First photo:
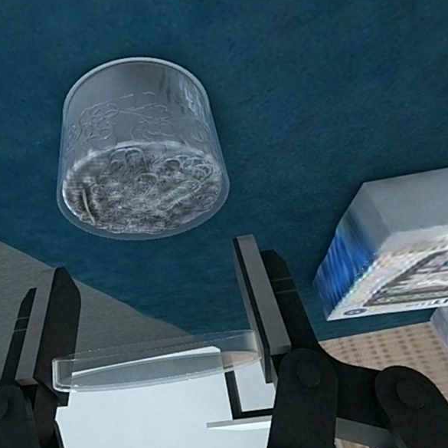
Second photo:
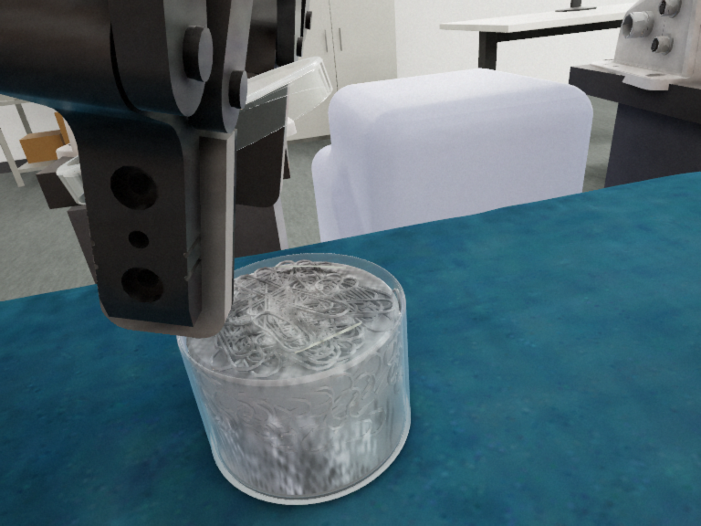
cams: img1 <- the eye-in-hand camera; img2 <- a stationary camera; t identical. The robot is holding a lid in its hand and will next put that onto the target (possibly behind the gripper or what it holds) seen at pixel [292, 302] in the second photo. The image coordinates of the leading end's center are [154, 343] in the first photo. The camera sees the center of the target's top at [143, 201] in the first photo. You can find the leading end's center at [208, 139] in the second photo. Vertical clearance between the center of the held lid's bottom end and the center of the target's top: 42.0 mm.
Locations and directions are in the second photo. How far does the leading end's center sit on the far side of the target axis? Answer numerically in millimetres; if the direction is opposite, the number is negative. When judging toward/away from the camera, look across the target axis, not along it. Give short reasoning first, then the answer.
The second photo: leading end at [208, 139], target at [292, 302]
The first photo: leading end at [154, 343], target at [143, 201]
Let g be the gap along the axis, d the offset away from the second photo's camera, and s the offset to the right in the second photo
s ≈ -11.8 mm
In the second photo it looks 38.7 mm out along the axis: 0.85 g + 0.53 d + 0.03 s = 38.7
In the first photo it looks -0.4 mm across the axis (right is positive): -0.9 d - 0.44 s = -0.4
Solving: g = 42.1 mm, d = 6.2 mm
Answer: 6.2
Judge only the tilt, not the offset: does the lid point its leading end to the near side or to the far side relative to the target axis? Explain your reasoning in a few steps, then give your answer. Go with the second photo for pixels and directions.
If it were straight, the lid would be seen about 78° from end-on
It's seen about 83° from end-on
Its rear end leans 83 - 78 = 5° to the far side, so its leading end points to the near side
Answer: Near side
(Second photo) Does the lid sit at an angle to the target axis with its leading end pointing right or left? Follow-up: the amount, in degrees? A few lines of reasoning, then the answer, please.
Leading end at [208, 139]
10 mm back along its center line: [185, 95]
If it were straight, that would be at [197, 92]
The difference has a component of 12.5 px left
At about 4.88 px/mm, that's 12.5 / 4.88 = 2.6 mm
Its rear end leans asin(2.6 / 10) = 15° that way, so its leading end points right
Answer: Right, 15 degrees
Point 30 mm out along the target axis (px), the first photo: [151, 288]
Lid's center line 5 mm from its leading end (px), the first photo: [157, 362]
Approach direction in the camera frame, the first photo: [-0.07, -0.80, 0.60]
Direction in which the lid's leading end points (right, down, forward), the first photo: [-0.13, -0.92, 0.37]
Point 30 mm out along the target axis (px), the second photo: [273, 191]
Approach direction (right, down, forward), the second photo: [0.09, 0.88, 0.47]
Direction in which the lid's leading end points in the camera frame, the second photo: [0.35, 0.83, 0.44]
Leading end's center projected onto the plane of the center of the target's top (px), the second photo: [244, 300]
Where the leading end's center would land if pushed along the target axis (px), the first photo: [144, 221]
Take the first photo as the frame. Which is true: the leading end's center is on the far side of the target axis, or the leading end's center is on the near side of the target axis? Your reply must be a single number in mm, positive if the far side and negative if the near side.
13.3
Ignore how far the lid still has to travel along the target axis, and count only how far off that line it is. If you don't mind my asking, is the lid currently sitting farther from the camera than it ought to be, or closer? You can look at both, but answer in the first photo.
farther
